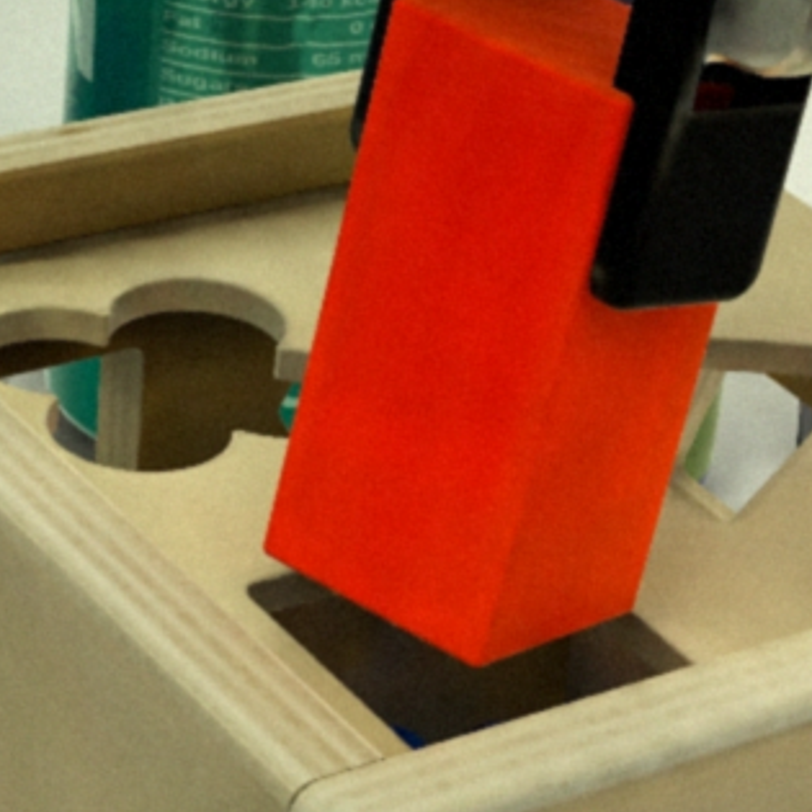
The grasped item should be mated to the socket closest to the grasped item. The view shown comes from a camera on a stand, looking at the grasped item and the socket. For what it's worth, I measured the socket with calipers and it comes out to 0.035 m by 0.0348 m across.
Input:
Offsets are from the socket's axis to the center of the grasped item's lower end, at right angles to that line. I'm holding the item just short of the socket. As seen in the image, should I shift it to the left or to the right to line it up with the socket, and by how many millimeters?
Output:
To the right, 2.9 mm
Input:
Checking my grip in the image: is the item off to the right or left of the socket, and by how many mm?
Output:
Left, 2.9 mm
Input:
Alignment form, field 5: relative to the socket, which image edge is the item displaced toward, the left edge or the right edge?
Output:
Left edge
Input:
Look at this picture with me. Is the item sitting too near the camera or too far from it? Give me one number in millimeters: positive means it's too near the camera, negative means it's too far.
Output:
-2.0 mm
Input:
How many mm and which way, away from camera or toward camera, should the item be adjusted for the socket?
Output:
2.0 mm toward the camera.
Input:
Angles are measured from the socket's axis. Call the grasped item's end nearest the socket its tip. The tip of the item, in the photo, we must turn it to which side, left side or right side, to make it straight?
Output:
right
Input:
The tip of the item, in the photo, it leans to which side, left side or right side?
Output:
left
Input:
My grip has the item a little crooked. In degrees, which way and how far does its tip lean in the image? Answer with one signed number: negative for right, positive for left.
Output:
8°
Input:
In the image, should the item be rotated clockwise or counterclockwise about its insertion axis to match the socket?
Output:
clockwise
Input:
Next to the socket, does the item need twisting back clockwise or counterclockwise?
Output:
clockwise
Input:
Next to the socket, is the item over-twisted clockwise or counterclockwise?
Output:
counterclockwise
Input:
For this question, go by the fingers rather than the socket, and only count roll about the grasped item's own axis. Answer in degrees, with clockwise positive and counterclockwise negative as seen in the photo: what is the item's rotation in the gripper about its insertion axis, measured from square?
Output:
-11°
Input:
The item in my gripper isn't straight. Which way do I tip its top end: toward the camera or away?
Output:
Toward the camera.
